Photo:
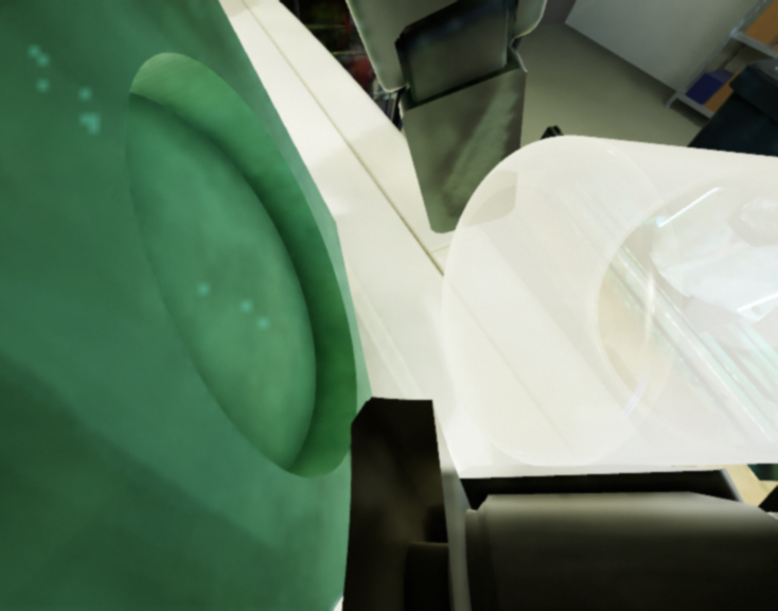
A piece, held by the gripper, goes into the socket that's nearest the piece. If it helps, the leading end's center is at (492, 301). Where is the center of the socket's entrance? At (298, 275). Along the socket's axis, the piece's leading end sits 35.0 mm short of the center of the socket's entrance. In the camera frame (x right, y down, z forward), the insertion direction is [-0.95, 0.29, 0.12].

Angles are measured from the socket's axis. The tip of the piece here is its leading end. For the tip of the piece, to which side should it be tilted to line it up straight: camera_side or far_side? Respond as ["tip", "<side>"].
["tip", "far_side"]
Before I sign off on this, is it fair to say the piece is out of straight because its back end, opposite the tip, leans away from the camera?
Yes
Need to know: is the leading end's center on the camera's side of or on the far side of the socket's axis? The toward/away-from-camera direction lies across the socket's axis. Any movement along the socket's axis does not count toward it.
far side
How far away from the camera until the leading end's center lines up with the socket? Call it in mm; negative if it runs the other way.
-10.0
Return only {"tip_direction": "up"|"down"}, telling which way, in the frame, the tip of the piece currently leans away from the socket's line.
{"tip_direction": "up"}
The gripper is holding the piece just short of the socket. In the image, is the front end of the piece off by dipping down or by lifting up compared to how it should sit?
up
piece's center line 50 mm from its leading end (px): (689, 309)
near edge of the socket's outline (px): (146, 257)
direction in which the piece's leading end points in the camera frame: [-0.99, -0.03, -0.15]
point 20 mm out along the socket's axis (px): (399, 242)
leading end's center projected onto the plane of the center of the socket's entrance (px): (335, 347)
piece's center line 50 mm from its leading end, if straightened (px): (756, 225)
